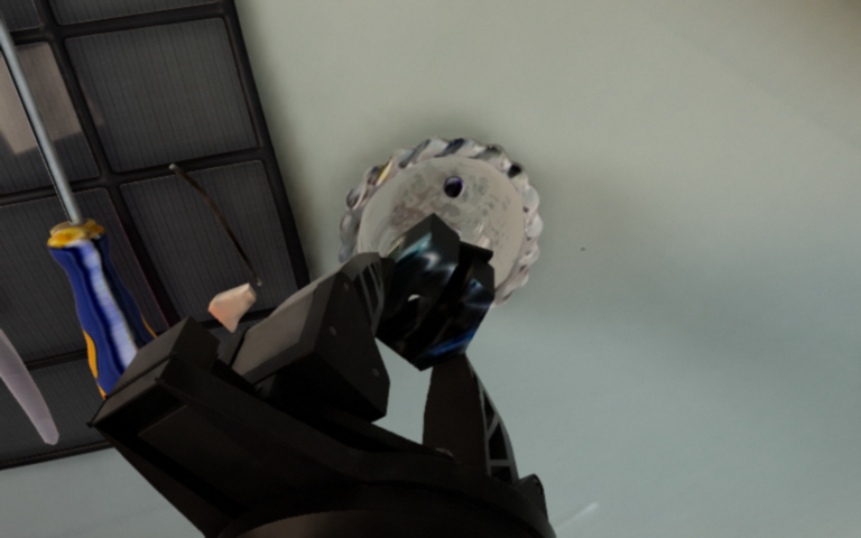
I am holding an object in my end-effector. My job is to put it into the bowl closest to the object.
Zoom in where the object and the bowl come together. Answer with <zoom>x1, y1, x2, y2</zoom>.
<zoom>230, 100, 590, 460</zoom>
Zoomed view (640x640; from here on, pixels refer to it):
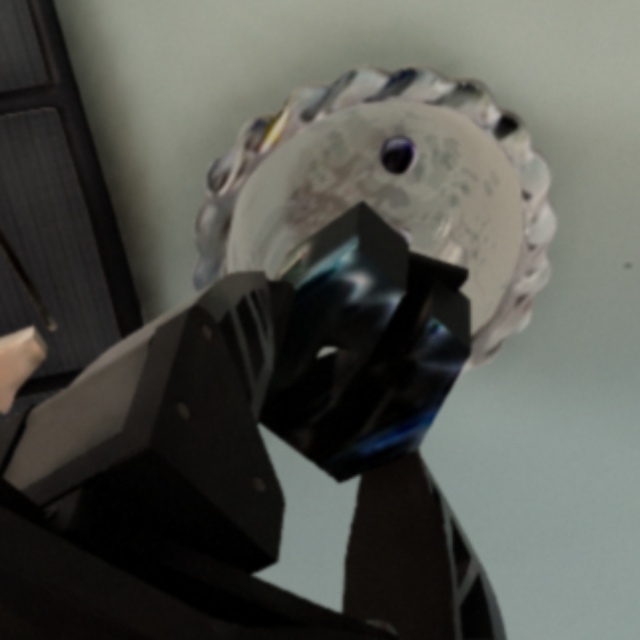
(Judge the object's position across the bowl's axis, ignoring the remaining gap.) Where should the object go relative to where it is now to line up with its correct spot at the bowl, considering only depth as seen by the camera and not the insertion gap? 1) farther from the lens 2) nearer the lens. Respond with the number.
2
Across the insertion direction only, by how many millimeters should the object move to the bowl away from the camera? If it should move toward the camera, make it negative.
-1.1 mm
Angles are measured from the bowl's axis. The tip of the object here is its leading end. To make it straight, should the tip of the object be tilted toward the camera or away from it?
The tip should be tilted 4° away from the camera.
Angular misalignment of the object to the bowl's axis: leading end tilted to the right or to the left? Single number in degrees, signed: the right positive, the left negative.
+16
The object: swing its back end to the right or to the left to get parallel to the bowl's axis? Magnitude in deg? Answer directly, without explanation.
right, 16°
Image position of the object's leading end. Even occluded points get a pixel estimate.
(357, 326)
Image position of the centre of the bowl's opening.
(379, 252)
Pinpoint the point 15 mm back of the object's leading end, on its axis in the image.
(350, 369)
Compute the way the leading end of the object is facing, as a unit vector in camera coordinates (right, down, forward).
[0.09, -0.57, 0.82]
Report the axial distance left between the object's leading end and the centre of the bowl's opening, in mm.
28.2 mm
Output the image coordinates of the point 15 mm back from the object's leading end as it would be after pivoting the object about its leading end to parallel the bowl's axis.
(368, 360)
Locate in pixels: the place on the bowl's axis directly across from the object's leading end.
(402, 304)
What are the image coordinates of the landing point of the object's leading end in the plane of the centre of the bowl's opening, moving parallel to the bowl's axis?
(338, 273)
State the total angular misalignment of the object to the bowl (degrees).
17°
